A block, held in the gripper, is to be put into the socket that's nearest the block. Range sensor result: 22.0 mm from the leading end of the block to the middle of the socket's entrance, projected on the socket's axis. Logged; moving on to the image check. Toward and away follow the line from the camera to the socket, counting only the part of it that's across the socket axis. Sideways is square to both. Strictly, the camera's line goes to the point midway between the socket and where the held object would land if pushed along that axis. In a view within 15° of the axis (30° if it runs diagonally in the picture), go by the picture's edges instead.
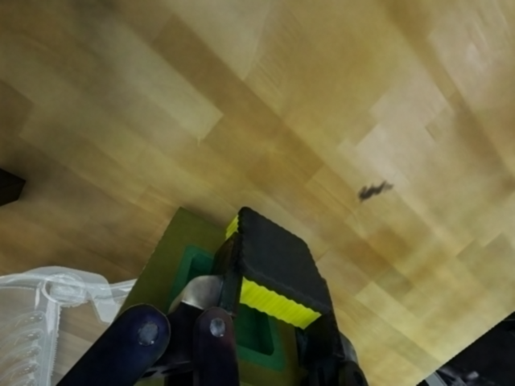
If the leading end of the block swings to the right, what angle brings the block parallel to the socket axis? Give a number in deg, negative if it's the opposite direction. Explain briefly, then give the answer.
Leading end at (262, 272)
10 mm back along its center line: (272, 261)
If it were straight, that would be at (272, 259)
The difference has a component of 1.5 px to the right
At about 1.89 px/mm, that's 1.5 / 1.89 = 0.8 mm
Its rear end leans asin(0.8 / 10) = 5° that way, so its leading end points to the left
Final answer: 5
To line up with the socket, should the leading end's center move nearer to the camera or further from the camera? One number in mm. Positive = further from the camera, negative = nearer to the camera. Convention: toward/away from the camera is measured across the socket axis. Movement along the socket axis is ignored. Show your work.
Leading end at (262, 272), socket at (229, 297)
Gap along the axis ≈ 22.0 mm
Pushed straight in, it lands at (240, 300)
Its miss has a component of 4.7 px further from the camera
Scale that way ≈ 1.11 px/mm
Offset = 4.7 / 1.11 = 4.2 mm
Final answer: -4.2
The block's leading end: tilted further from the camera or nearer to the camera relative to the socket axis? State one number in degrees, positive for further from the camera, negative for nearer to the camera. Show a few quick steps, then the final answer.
If it were straight, the block would be seen about 63° from end-on
It's seen about 57° from end-on
Its rear end leans 63 - 57 = 6° nearer to the camera, so its leading end points further from the camera
Final answer: 6
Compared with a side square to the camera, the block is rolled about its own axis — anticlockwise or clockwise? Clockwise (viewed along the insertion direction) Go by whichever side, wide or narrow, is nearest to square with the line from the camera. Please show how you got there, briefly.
Across its leading end, its midline runs from (222, 253) to (296, 290)
Square to the camera, that would run from (231, 239) to (296, 310)
So it's rolled about 35° anticlockwise
Final answer: Anticlockwise
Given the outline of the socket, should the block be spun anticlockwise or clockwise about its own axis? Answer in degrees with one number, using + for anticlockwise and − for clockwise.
-1
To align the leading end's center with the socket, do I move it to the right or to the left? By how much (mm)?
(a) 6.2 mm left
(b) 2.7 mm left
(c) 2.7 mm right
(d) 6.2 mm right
a
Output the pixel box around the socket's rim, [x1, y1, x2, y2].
[175, 250, 276, 358]
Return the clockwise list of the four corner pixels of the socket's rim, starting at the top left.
(194, 250), (260, 282), (276, 358), (175, 322)
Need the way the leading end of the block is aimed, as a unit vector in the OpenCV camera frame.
[-0.59, 0.74, 0.31]
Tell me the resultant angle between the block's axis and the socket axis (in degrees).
8
